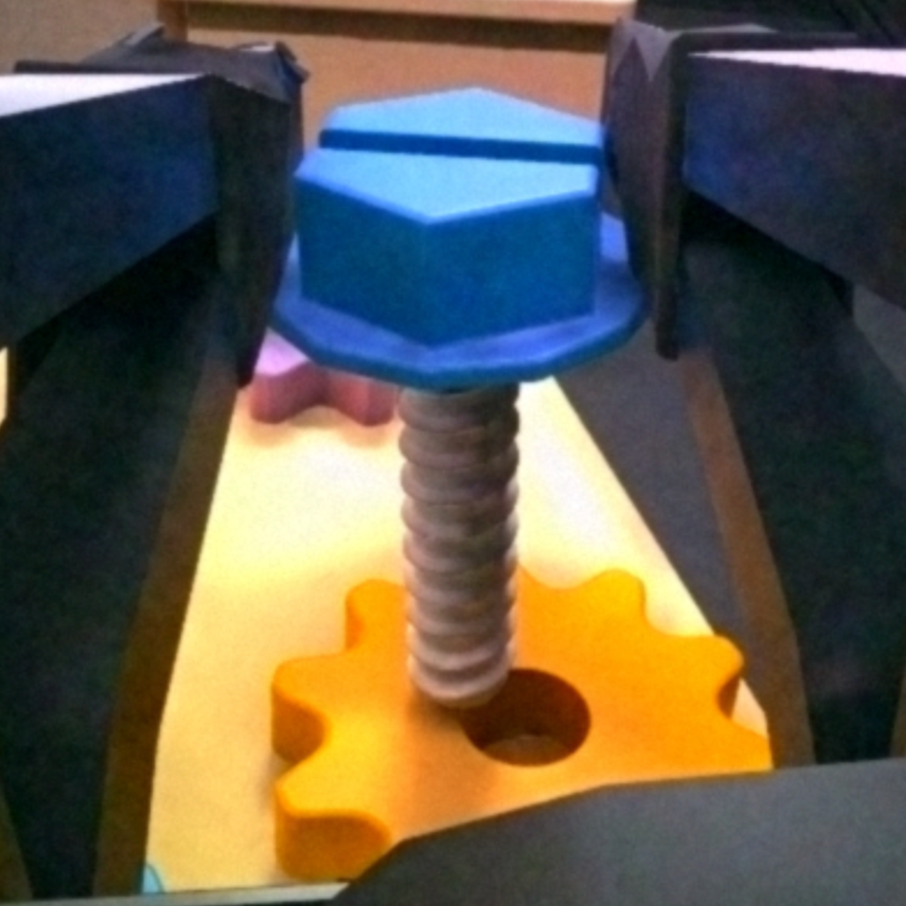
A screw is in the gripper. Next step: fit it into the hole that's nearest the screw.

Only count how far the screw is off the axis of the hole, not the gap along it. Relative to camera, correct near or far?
Near

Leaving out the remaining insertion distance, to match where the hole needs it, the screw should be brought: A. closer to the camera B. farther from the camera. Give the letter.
A

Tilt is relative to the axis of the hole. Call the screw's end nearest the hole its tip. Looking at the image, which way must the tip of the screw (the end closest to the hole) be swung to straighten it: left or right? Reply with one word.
left
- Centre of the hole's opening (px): (525, 715)
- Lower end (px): (461, 670)
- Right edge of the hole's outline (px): (590, 721)
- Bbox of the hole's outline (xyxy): [460, 668, 589, 765]
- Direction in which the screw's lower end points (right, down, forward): [-0.03, 0.86, 0.51]
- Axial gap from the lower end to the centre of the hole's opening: 3.2 mm
